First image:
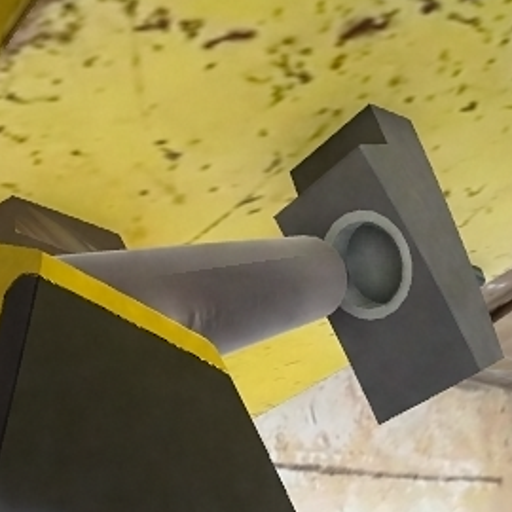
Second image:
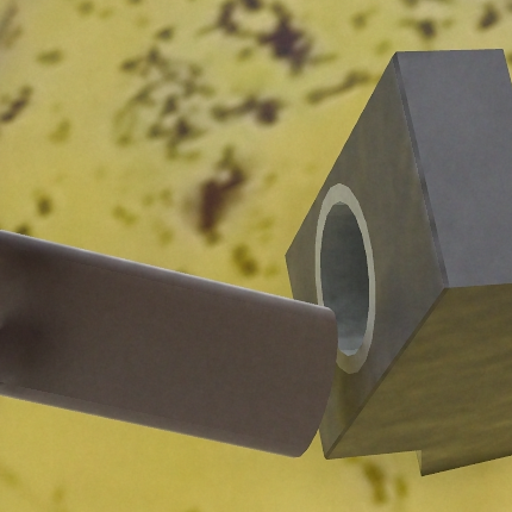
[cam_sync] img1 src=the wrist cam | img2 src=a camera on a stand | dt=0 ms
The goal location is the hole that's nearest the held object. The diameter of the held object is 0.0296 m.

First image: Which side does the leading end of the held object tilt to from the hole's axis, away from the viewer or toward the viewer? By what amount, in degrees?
17° away
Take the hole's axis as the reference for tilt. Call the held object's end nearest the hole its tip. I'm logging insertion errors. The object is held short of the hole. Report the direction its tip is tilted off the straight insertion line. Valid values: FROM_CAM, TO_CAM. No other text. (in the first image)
FROM_CAM
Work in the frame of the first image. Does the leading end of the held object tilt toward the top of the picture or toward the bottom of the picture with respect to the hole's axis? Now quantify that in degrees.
0°
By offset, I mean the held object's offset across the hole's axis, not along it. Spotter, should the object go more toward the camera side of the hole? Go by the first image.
Yes
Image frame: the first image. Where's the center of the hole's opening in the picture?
[365, 265]
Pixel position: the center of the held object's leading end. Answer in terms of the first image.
[307, 278]
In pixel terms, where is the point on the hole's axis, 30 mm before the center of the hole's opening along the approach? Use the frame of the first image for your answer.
[319, 275]
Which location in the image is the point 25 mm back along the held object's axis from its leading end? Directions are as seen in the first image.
[285, 283]
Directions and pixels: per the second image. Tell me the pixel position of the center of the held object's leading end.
[311, 382]
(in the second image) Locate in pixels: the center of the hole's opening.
[343, 278]
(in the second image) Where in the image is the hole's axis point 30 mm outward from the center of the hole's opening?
[195, 288]
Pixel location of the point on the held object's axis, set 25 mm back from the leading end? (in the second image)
[187, 354]
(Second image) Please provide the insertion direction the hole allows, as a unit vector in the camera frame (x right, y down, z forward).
[0.93, -0.06, 0.36]
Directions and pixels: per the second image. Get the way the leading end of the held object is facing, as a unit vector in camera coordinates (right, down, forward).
[0.92, 0.23, 0.31]
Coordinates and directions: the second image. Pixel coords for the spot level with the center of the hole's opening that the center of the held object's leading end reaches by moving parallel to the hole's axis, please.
[353, 378]
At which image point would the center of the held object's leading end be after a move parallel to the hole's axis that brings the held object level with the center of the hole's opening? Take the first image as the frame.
[320, 275]
